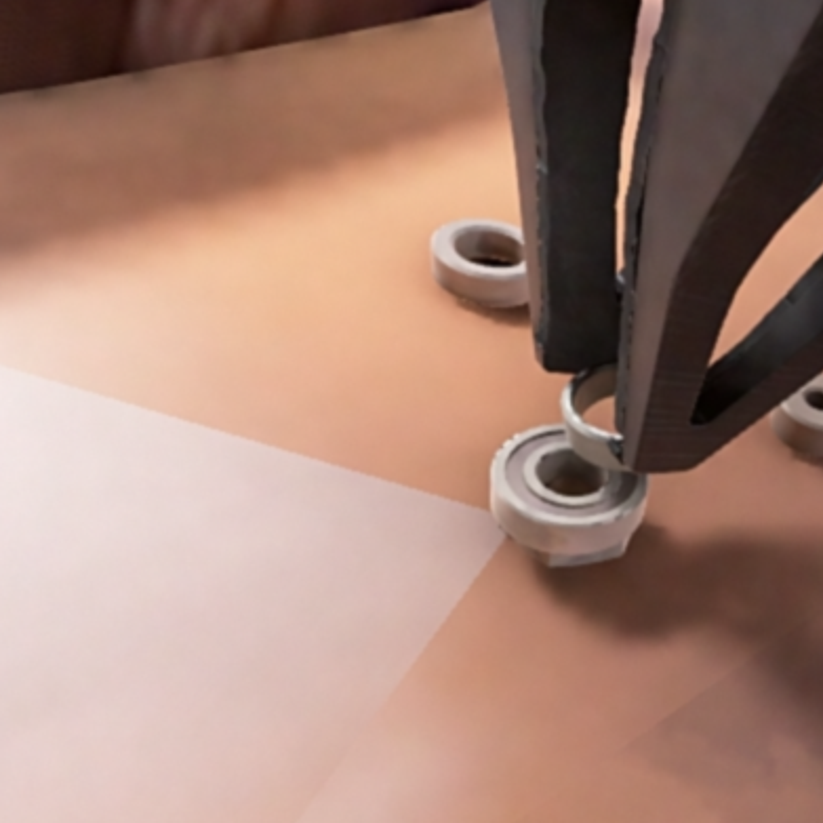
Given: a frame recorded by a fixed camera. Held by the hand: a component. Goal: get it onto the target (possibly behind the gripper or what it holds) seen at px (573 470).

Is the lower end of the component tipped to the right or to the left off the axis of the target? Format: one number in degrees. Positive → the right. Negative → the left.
8
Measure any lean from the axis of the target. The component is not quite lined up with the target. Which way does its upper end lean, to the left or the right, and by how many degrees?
To the left, 8°
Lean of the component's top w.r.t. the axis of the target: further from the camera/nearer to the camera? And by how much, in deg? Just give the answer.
5 degrees nearer
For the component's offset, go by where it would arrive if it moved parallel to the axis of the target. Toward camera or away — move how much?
4.5 mm toward the camera.
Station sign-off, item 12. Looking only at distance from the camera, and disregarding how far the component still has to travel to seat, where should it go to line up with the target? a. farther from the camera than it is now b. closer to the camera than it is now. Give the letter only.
b
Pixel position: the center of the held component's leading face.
[629, 429]
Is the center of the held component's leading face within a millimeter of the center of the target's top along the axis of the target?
no
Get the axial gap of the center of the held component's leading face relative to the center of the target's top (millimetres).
5.7
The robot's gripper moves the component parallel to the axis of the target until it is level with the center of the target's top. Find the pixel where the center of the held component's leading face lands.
[625, 455]
